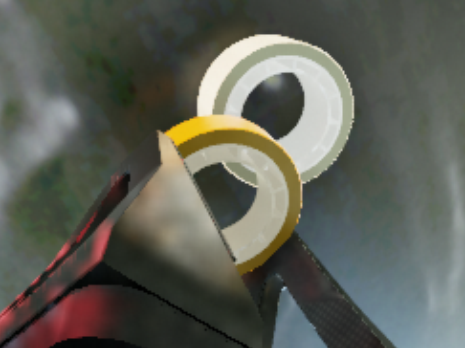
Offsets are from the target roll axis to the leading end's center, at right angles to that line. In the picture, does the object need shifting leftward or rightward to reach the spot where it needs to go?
It needs shifting rightward.
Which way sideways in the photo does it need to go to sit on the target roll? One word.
right
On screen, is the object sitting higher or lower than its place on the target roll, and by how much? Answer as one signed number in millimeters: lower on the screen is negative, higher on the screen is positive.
-18.8 mm
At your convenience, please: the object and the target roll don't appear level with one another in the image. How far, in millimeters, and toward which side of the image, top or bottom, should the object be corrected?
Toward the top, 18.8 mm
